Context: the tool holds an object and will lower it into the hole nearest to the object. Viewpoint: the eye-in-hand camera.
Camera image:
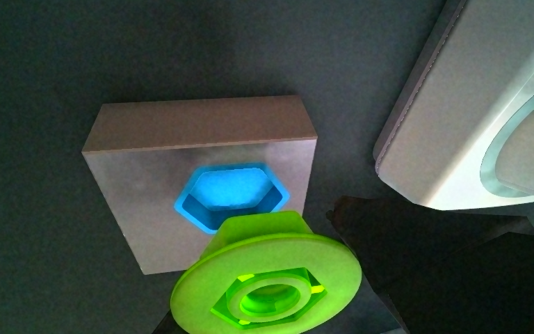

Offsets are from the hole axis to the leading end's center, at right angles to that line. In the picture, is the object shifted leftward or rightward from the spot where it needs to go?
It's shifted rightward.
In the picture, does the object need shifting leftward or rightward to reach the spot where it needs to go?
It needs shifting leftward.
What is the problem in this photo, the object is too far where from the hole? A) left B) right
B
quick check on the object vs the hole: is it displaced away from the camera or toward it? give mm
toward the camera, 5.1 mm
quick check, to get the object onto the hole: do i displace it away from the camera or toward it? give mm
away from the camera, 5.1 mm
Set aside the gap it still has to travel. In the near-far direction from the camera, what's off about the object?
It's too near the camera.
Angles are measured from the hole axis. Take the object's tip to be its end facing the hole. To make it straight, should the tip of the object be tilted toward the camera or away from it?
The tip should be tilted 6° toward the camera.
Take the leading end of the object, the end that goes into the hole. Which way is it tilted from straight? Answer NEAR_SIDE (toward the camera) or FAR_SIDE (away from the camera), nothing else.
FAR_SIDE
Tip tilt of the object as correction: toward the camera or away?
As correction, the tip should be tilted 6° toward the camera.
